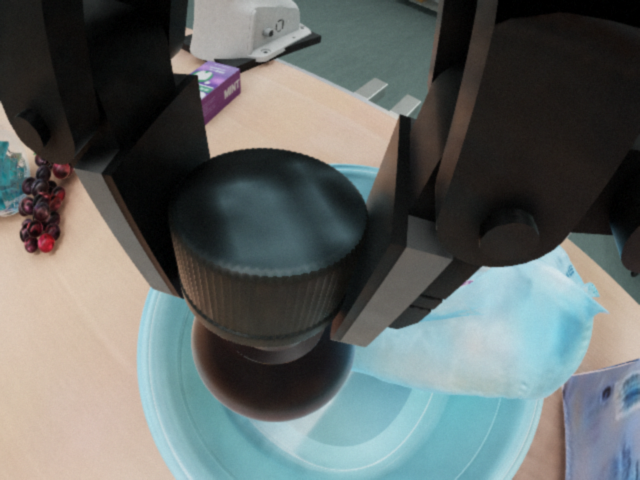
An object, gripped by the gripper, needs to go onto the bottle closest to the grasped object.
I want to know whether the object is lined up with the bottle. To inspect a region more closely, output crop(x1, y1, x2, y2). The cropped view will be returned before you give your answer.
crop(150, 120, 460, 430)
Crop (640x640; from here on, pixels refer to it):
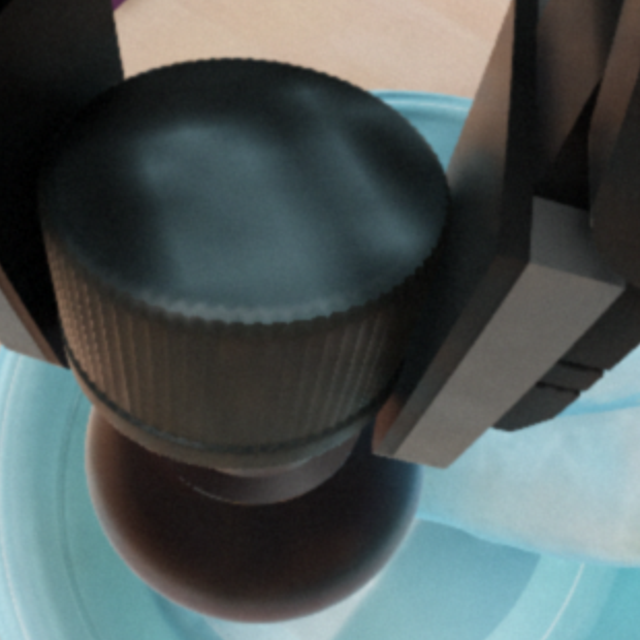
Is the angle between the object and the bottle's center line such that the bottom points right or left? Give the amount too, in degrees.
3° left
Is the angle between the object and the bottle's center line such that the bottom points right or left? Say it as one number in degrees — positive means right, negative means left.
-3
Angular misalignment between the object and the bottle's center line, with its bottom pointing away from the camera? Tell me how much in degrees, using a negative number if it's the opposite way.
-13
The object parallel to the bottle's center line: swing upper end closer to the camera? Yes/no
yes
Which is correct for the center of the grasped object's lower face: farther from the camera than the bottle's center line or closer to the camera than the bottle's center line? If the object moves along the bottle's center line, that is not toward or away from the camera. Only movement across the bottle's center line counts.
closer
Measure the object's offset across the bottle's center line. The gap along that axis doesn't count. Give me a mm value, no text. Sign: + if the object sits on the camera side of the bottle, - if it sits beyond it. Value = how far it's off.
5.0
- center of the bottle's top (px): [253, 390]
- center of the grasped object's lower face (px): [236, 312]
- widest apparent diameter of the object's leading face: 343 px
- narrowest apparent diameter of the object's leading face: 272 px
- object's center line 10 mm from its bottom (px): [242, 232]
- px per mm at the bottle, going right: 7.1
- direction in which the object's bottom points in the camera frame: [-0.17, 0.70, 0.70]
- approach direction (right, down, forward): [-0.13, 0.51, 0.85]
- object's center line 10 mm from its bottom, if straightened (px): [234, 255]
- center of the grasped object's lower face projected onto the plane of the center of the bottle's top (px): [242, 425]
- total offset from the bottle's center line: 5.3 mm
